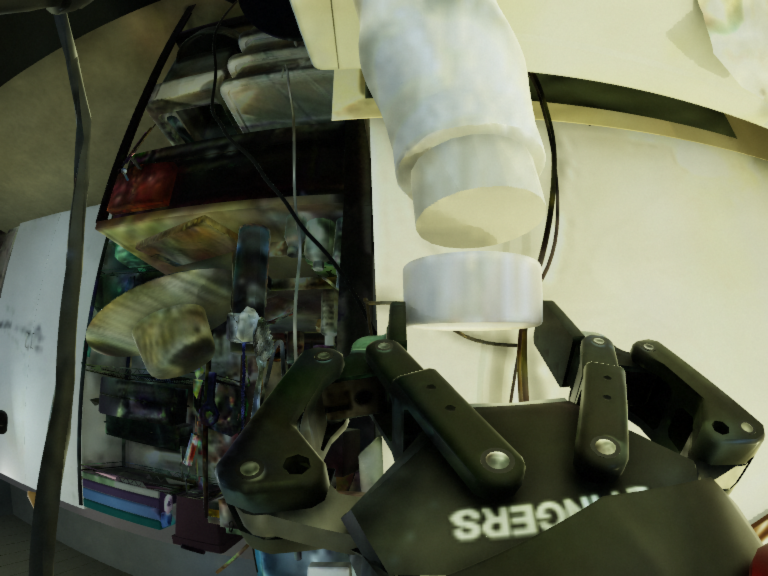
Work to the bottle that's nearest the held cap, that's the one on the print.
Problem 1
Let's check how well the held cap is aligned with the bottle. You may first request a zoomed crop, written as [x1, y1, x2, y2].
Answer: [340, 140, 570, 370]
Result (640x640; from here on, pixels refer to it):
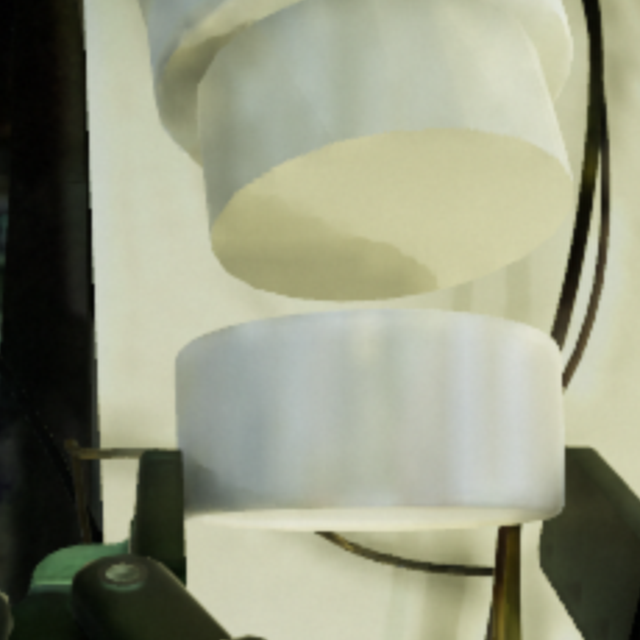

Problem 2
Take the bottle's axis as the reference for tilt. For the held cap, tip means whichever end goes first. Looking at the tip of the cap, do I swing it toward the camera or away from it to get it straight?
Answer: Away

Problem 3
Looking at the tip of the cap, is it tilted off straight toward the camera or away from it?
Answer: Toward

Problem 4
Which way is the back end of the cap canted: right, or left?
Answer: It's canted left.

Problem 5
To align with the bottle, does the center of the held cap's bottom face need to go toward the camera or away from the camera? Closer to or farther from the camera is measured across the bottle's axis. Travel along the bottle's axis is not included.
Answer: toward

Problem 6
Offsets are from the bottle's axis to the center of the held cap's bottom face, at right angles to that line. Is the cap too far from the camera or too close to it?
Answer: Too far from the camera, by 16.6 mm.
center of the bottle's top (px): [395, 227]
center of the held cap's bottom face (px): [367, 354]
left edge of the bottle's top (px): [214, 257]
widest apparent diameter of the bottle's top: 367 px
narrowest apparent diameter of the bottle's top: 164 px
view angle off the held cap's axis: 78°
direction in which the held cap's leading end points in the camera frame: [0.01, -0.99, 0.16]
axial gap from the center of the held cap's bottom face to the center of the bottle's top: 13.2 mm
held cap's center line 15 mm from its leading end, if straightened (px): [379, 444]
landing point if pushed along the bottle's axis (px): [356, 279]
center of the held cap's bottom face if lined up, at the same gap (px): [409, 309]
